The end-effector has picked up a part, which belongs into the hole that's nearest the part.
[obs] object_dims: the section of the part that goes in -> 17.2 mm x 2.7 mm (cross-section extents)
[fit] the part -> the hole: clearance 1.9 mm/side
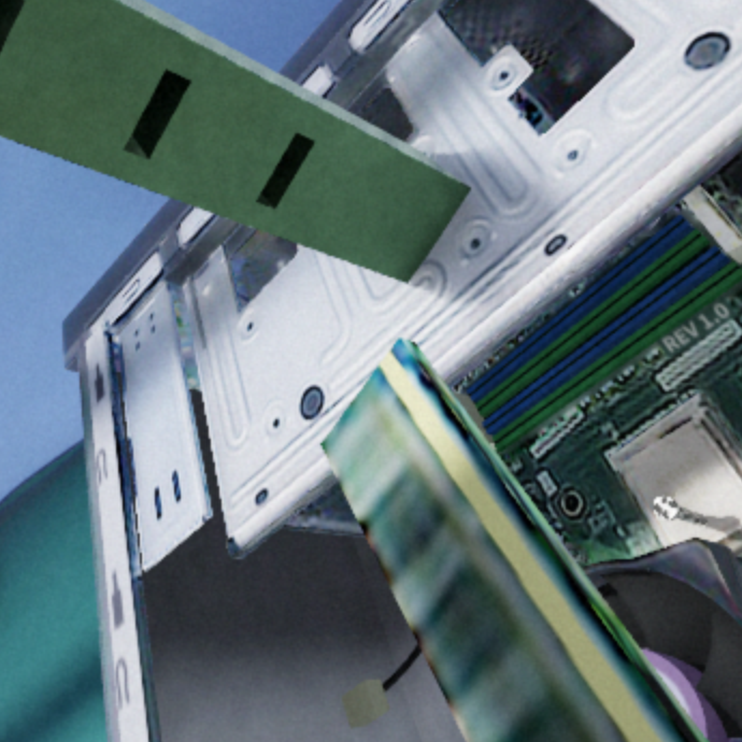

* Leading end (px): [366, 393]
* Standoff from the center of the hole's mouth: 101 mm
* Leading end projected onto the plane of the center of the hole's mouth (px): [145, 101]
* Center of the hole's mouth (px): [157, 115]
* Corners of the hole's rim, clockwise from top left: [166, 68], [191, 81], [148, 159], [123, 149]

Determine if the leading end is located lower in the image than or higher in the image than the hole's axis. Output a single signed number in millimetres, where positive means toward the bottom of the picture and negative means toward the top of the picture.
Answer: -4

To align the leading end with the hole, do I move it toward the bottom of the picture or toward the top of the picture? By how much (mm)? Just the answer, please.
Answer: Down, 4 mm

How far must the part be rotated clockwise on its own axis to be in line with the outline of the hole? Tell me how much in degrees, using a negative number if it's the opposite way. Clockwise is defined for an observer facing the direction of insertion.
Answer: -0.7

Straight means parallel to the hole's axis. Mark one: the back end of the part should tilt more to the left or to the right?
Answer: right

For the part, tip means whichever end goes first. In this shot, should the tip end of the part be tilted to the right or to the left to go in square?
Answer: It should be tilted to the left.
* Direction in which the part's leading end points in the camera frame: [-0.40, -0.52, 0.76]
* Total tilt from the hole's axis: 4.5°
